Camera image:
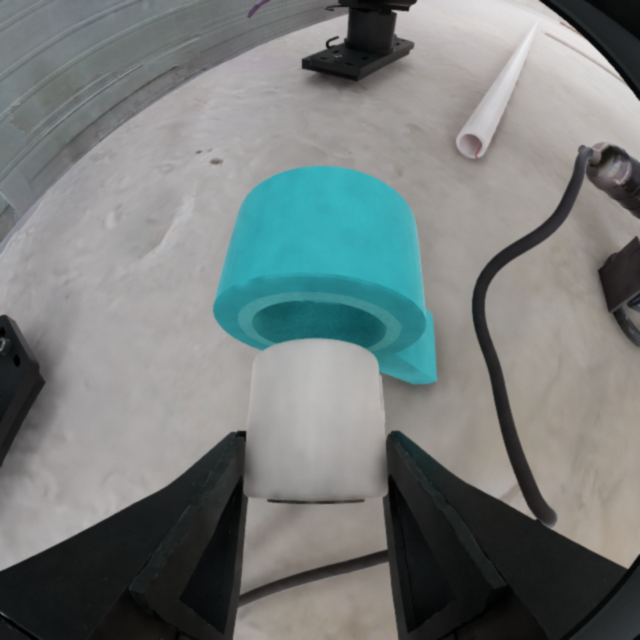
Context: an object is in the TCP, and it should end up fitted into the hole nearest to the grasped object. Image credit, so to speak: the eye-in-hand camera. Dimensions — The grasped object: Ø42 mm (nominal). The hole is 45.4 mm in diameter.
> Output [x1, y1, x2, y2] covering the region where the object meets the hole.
[180, 300, 470, 590]
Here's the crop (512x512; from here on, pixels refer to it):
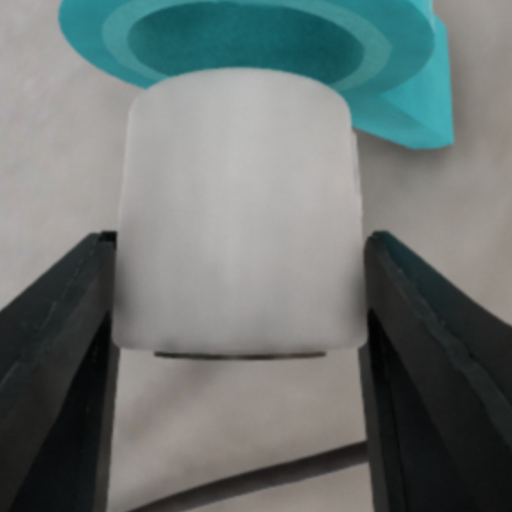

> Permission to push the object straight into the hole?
Not yet. Tilt the object's tail end 4 deg left and 8 deg away from the camera, pivoting on its leading end. Shift the object 3 mm toward the camera. Then guide it straight in.

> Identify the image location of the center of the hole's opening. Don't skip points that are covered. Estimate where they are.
[244, 55]

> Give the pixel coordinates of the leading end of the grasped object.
[239, 117]

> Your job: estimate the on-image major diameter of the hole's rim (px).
238 px

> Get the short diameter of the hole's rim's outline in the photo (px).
91 px

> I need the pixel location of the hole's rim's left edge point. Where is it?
[127, 46]

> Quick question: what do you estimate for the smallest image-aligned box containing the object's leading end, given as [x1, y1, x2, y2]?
[129, 64, 349, 154]

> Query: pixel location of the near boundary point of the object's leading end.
[242, 64]

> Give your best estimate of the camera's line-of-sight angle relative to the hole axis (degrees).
68 deg

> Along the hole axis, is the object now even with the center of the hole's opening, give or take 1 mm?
No

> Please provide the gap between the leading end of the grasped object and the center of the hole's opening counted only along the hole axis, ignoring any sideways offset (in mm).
12 mm

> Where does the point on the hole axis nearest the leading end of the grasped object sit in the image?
[240, 113]

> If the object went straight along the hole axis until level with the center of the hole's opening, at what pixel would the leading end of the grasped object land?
[244, 60]
